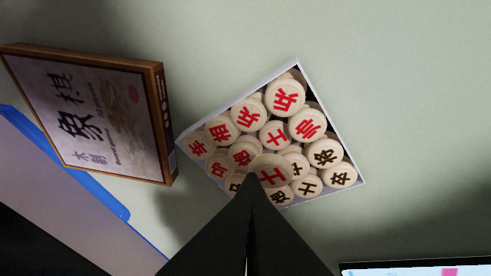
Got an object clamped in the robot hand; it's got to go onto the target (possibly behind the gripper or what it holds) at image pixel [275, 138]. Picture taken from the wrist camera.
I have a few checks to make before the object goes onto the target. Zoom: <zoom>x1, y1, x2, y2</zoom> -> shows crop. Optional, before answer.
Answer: <zoom>220, 80, 340, 200</zoom>
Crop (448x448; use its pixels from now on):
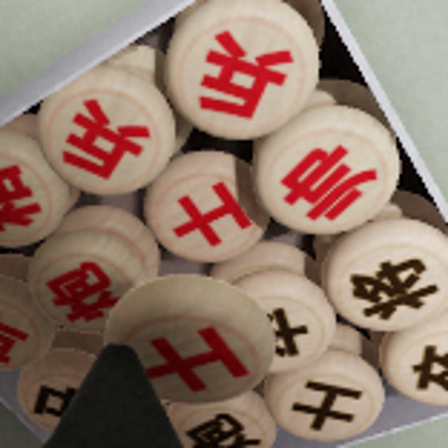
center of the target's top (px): (206, 218)
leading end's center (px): (189, 323)
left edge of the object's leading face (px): (112, 317)
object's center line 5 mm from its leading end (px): (188, 347)
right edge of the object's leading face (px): (269, 328)
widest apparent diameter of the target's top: 120 px
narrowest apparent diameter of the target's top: 98 px
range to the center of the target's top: 15.4 cm
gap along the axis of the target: 38.3 mm
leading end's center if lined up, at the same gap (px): (200, 344)
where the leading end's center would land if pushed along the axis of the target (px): (197, 199)

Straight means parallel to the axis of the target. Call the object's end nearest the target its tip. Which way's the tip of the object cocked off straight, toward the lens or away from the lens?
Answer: Toward

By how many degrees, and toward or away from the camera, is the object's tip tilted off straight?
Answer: 8 degrees, toward the camera.

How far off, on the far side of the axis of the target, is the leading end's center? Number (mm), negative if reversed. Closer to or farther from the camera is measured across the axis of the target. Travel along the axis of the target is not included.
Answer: -4.6

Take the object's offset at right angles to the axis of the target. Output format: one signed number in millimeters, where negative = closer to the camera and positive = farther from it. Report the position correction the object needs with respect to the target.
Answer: 4.6
